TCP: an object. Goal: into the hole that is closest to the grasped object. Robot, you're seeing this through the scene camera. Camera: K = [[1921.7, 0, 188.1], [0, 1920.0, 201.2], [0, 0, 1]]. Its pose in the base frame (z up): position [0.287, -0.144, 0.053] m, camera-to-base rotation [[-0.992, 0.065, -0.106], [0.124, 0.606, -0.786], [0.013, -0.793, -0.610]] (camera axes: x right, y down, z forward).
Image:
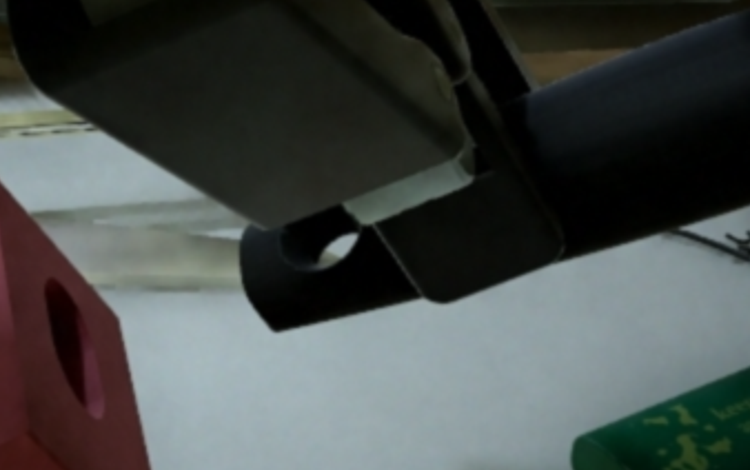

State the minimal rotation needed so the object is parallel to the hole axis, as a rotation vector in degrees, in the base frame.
[5, 0, 8]
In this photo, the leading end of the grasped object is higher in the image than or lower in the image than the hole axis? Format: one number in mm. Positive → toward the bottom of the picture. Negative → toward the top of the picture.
2.8
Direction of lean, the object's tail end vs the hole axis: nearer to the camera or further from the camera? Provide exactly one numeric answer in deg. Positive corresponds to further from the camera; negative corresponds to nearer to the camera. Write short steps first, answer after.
If it were straight, the object would be seen about 79° from end-on
It's seen about 72° from end-on
Its tail end leans 79 - 72 = 7° nearer to the camera, so its leading end points further from the camera
Answer: -7
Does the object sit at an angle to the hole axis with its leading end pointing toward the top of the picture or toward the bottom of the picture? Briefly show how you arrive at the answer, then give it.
Leading end at (252, 280)
50 mm back along its center line: (561, 170)
If it were straight, that would be at (550, 135)
The difference has a component of 35.9 px toward the bottom of the picture
At about 6.82 px/mm, that's 35.9 / 6.82 = 5.3 mm
Its tail end leans asin(5.3 / 50) = 6° that way, so its leading end points toward the top of the picture
Answer: Up
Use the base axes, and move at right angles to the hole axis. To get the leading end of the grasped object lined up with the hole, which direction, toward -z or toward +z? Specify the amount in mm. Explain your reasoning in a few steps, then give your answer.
Move toward the bottom of the picture ≈ -2.8 mm, along [-0.37, 0.64, -0.68]
Move further from the camera ≈ -9.9 mm, along [-0.31, -0.77, -0.56]
z: -2.8 × -0.68 + -9.9 × -0.56 = 7.4 mm
Answer: 7.4 mm +z
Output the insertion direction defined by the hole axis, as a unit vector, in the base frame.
[0.88, 0.00, -0.48]
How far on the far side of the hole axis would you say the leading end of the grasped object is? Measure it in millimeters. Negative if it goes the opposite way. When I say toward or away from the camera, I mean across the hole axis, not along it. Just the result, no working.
9.9
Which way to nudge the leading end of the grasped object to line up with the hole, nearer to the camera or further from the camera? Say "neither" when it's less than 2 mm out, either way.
Nearer
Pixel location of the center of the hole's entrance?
(74, 346)
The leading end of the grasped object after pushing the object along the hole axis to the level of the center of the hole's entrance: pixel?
(98, 355)
